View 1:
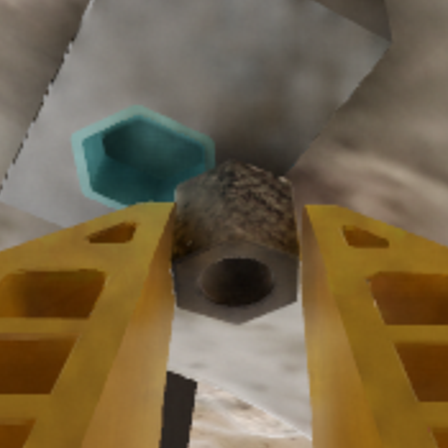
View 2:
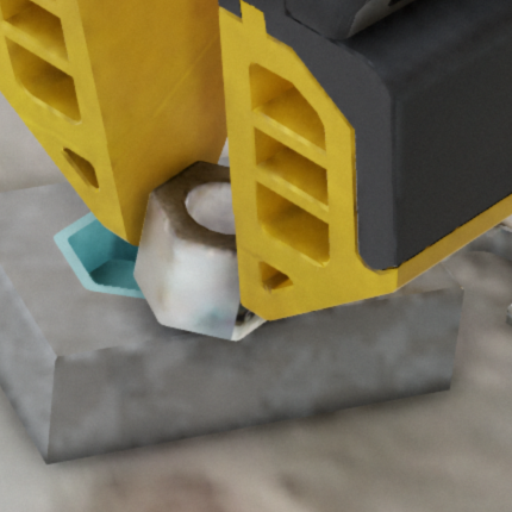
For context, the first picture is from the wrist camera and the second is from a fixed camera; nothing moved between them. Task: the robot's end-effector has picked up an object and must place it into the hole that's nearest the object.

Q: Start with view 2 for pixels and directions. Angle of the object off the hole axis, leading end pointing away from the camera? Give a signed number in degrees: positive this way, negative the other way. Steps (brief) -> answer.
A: If it were straight, the object would be seen about 55° from end-on
It's seen about 51° from end-on
Its tail end leans 55 - 51 = 4° towards the camera, so its leading end points away from the camera
Answer: 4
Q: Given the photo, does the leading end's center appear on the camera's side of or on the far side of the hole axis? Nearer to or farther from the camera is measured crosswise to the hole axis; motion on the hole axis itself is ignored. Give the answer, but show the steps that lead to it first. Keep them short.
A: View 2: leading end at [208, 290], hole at [145, 250]
View 1: leading end at [234, 207], hole at [145, 168]
Let g be the gap along the axis, d the offset away from view 2's camera, and s the offset to the right in view 2
s ≈ 8.6 mm
In view 2 it looks -4.4 mm out along the axis: 0.82 g + 0.57 d - 0.01 s = -4.4
In view 1 it looks 2.3 mm out along the axis: 0.7 g - 0.44 d - 0.56 s = 2.3
Solving: g = 2.8 mm, d = -11.7 mm
Answer: Camera's side
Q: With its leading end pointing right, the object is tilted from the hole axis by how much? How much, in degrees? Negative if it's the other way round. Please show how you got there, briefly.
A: Leading end at [208, 290]
10 mm back along its center line: [221, 231]
If it were straight, that would be at [214, 227]
The difference has a component of 6.8 px right
At about 7.87 px/mm, that's 6.8 / 7.87 = 0.9 mm
Its tail end leans asin(0.9 / 10) = 5° that way, so its leading end points left
Answer: -5
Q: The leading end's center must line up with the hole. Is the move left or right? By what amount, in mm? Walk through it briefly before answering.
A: Leading end at [208, 290], hole at [145, 250]
Gap along the axis ≈ 2.9 mm
Pushed straight in, it lands at [206, 308]
Its miss has a component of 66.3 px right
Scale that way ≈ 7.69 px/mm
Offset = 66.3 / 7.69 = 8.6 mm
Answer: 8.6 mm left
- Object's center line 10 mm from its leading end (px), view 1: [236, 259]
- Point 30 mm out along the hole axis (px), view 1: [94, 344]
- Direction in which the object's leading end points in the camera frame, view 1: [-0.06, -0.57, 0.82]
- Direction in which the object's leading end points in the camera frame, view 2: [-0.17, 0.79, 0.59]
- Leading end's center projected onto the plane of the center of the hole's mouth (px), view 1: [236, 193]
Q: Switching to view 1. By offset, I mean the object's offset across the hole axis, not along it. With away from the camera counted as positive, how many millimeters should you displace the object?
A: -1.8 mm
